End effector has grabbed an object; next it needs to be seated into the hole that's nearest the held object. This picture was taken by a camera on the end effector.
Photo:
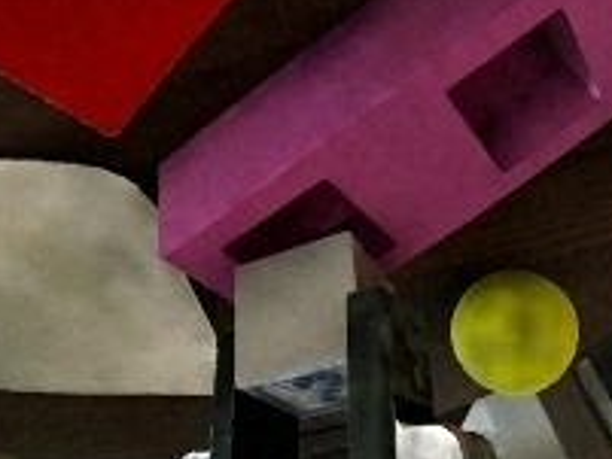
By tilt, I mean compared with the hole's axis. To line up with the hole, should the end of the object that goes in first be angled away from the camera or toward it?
away
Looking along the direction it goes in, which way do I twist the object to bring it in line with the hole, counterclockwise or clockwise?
Twist it 10° counterclockwise.
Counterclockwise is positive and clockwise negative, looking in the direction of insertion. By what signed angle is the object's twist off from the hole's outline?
-10°
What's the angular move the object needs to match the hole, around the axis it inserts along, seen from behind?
10 degrees counterclockwise
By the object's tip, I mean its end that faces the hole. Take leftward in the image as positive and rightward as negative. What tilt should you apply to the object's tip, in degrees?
7°
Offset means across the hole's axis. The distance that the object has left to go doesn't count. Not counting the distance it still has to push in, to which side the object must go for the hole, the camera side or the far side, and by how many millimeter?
To the camera side, 6.6 mm.
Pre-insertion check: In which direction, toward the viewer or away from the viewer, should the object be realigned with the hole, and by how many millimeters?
Toward the viewer, 6.6 mm
